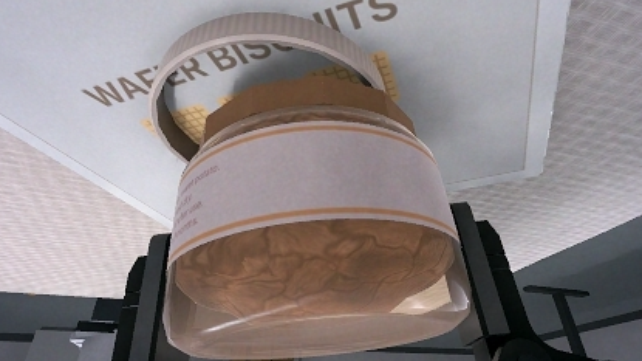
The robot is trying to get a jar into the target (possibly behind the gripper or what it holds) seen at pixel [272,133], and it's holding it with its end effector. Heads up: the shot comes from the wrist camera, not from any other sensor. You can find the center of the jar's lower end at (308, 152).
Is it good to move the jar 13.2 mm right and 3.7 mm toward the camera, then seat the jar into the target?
Not yet. That move goes the wrong way. Swing the jar's back end 4° left and 2° toward the camera, pivoting on its leading end. Move the jar 13.2 mm left and 3.7 mm toward the camera. Then guide it straight in.
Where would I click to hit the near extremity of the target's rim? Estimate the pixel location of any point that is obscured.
(270, 42)
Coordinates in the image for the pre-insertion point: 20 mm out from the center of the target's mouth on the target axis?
(268, 180)
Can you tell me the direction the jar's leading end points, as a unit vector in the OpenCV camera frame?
[-0.09, -0.85, 0.52]
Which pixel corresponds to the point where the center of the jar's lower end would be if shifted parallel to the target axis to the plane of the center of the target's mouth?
(308, 141)
